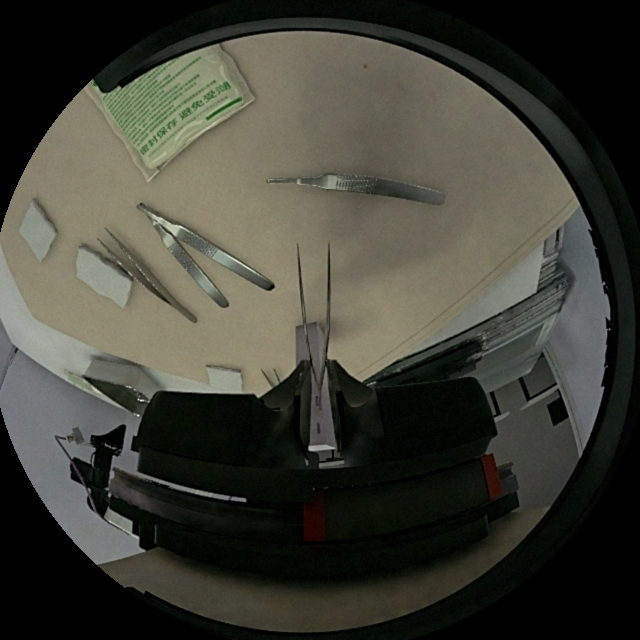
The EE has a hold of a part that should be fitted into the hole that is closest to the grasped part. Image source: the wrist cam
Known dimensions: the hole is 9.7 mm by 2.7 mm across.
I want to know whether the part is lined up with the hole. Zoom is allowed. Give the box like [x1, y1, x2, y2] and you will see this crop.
[260, 370, 360, 470]
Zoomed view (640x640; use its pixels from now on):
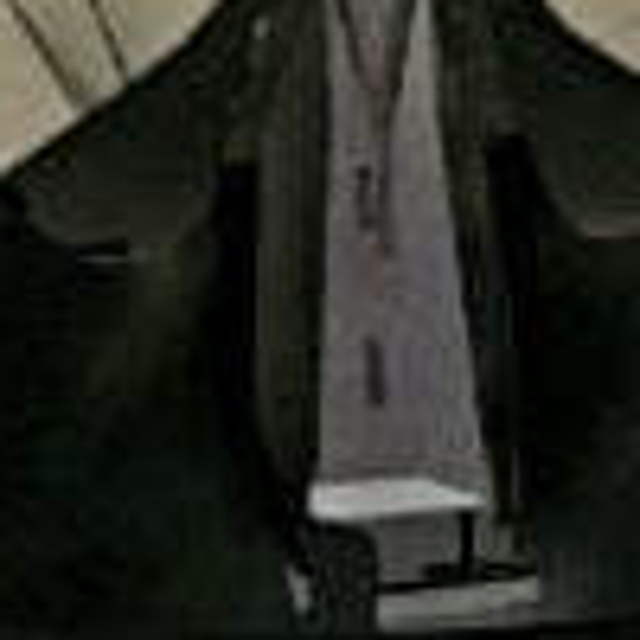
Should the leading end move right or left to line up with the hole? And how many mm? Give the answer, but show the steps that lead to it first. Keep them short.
Leading end at [385, 242], hole at [363, 200]
Gap along the axis ≈ 1.4 mm
Pushed straight in, it lands at [388, 245]
Its miss has a component of 25.1 px right
Scale that way ≈ 7.38 px/mm
Offset = 25.1 / 7.38 = 3.4 mm
Answer: Left, 3.4 mm
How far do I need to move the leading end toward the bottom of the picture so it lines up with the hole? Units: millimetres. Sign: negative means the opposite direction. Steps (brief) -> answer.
Leading end at [385, 242], hole at [363, 200]
Gap along the axis ≈ 1.4 mm
Pushed straight in, it lands at [388, 245]
Its miss has a component of 47.2 px toward the bottom of the picture
Scale that way ≈ 7.2 px/mm
Offset = 47.2 / 7.2 = 6.6 mm
Answer: -6.6
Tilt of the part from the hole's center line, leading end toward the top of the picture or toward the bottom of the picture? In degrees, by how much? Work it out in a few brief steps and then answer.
Leading end at [385, 242]
50 mm back along its center line: [375, 25]
If it were straight, that would be at [243, 111]
The difference has a component of 83.0 px toward the top of the picture
At about 9.14 px/mm, that's 83.0 / 9.14 = 9.1 mm
Its back end leans asin(9.1 / 50) = 10° that way, so its leading end points toward the bottom of the picture
Answer: Down, 10 degrees
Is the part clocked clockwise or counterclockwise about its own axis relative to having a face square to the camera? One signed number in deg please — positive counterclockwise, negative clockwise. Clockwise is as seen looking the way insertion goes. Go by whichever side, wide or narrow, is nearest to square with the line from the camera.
2
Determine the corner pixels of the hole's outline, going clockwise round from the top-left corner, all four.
[351, 168], [371, 165], [376, 233], [356, 236]
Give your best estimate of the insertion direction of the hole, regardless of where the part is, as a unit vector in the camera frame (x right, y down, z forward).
[0.28, 0.59, 0.76]
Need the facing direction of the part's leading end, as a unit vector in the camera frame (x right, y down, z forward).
[0.02, 0.75, 0.67]
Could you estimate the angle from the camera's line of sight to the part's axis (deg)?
26 degrees
